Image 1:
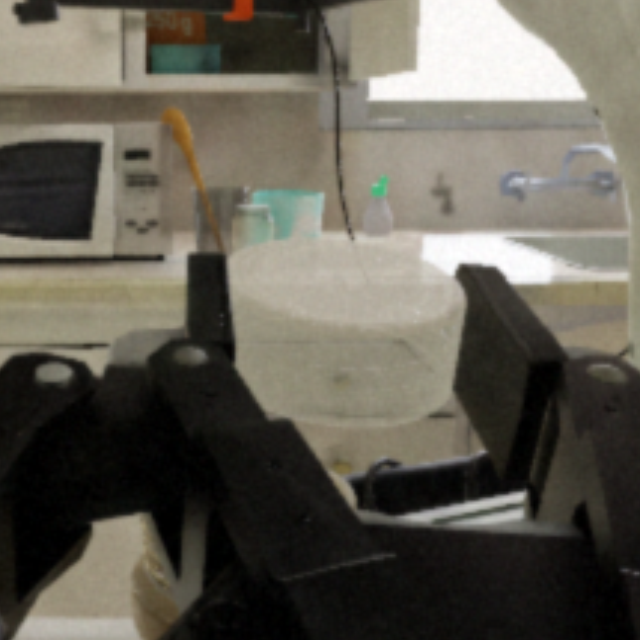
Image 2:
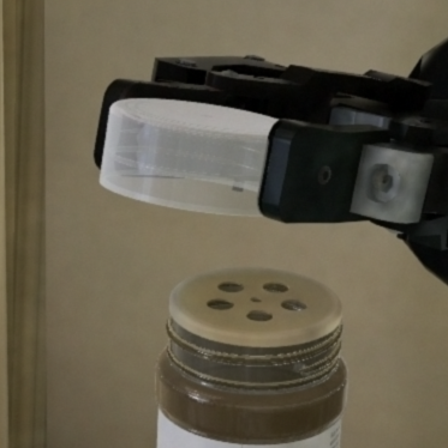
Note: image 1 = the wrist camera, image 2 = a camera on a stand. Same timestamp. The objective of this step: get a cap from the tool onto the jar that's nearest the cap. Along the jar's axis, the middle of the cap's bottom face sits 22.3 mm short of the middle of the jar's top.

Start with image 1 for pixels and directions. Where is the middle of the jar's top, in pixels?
(248, 488)
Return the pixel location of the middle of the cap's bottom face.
(329, 365)
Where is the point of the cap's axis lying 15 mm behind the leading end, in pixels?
(338, 292)
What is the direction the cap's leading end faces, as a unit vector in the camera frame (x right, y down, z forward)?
[-0.03, 0.93, 0.36]
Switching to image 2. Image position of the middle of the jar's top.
(256, 299)
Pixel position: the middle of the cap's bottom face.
(195, 194)
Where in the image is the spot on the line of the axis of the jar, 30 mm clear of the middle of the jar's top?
(261, 177)
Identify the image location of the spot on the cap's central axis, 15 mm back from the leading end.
(204, 130)
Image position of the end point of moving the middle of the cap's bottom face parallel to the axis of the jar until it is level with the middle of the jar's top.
(191, 284)
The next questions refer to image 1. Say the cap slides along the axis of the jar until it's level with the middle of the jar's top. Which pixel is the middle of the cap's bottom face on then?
(329, 479)
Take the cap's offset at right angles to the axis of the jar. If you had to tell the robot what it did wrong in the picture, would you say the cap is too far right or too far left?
I'd say it's too far right.
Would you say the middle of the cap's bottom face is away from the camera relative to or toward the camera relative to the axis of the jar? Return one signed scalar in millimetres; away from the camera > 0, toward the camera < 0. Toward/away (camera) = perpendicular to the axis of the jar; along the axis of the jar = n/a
6.2
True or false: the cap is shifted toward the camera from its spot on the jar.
False
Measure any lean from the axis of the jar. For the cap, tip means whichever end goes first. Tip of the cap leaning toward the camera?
No
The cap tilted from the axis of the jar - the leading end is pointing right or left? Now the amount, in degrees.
Left, 5°
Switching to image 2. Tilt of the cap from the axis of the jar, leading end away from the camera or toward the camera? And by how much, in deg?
Toward, 13°
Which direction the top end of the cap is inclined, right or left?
It is inclined to the right.
